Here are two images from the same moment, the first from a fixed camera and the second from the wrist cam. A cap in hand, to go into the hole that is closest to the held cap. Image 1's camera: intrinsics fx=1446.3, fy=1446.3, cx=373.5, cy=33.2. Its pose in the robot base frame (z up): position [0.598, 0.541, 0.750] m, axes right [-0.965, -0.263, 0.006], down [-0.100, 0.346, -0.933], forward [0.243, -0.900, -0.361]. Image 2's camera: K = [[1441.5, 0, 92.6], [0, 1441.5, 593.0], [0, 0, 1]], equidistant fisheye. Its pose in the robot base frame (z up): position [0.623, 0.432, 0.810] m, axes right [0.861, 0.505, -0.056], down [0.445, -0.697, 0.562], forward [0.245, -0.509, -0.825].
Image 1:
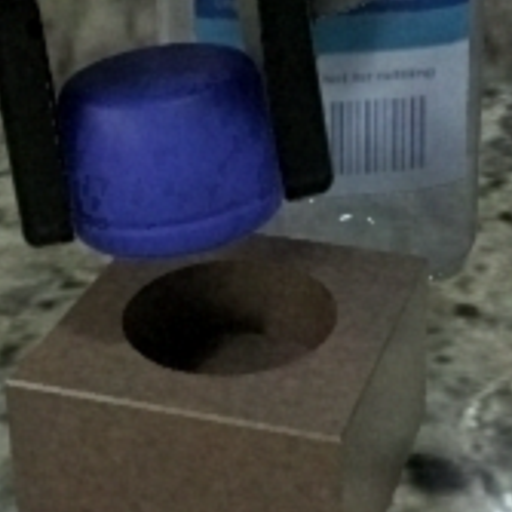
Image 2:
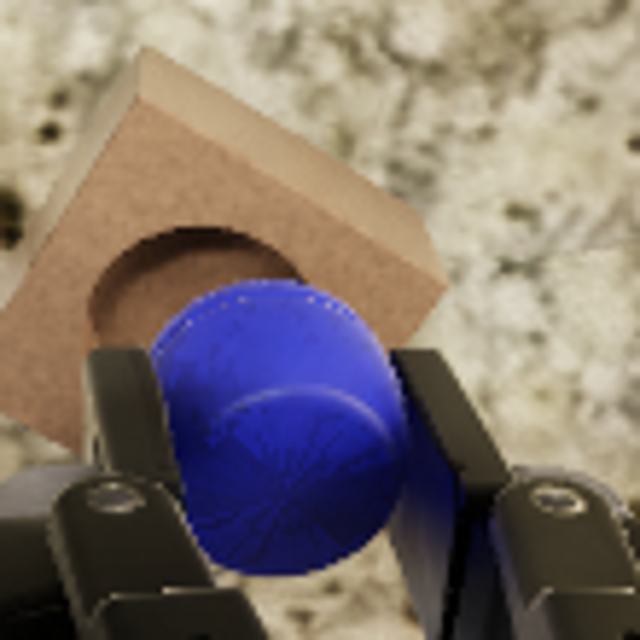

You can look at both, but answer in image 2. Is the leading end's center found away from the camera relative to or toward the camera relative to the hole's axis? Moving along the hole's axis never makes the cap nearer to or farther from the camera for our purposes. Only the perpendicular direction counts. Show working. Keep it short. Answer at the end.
Image 2: leading end at [260, 382], hole at [201, 337]
Image 1: leading end at [181, 218], hole at [230, 313]
Let g be the gap along the axis, d the offset away from image 2's camera, and s the offset to the right in image 2
s ≈ 7.2 mm
In image 2 it looks 5.6 mm out along the axis: 0.41 g + 0.91 d - 0.04 s = 5.6
In image 1 it looks 13.7 mm out along the axis: 0.85 g + 0.51 d - 0.13 s = 13.7
Solving: g = 18.3 mm, d = -1.8 mm
Answer: Toward
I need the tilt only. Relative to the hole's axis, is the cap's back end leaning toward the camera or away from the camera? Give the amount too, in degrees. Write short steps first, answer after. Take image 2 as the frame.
If it were straight, the cap would be seen about 26° from end-on
It's seen about 32° from end-on
Its back end leans 32 - 26 = 6° away from the camera, so its leading end points toward the camera
Answer: 6° away
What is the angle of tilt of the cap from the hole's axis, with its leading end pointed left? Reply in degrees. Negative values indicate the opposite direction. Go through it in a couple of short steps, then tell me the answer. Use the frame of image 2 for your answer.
Leading end at [260, 382]
20 mm back along its center line: [282, 473]
If it were straight, that would be at [268, 460]
The difference has a component of 14.2 px right
At about 8.97 px/mm, that's 14.2 / 8.97 = 1.6 mm
Its back end leans asin(1.6 / 20) = 5° that way, so its leading end points left
Answer: 5
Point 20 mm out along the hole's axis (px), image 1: [226, 195]
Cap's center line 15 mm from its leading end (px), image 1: [166, 121]
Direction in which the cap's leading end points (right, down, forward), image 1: [0.10, 0.95, 0.30]
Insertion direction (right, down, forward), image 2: [0.06, -0.56, 0.83]
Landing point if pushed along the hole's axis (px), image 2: [253, 322]
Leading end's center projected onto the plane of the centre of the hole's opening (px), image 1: [186, 329]
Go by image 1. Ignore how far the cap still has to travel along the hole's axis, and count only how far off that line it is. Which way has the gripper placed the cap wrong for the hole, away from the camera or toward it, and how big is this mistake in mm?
Toward the camera, 3.4 mm.
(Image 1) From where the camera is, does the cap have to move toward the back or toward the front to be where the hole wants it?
back
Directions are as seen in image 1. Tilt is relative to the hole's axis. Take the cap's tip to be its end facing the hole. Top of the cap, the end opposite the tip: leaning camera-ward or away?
Away
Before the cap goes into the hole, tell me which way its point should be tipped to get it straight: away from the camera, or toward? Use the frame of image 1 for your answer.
Away
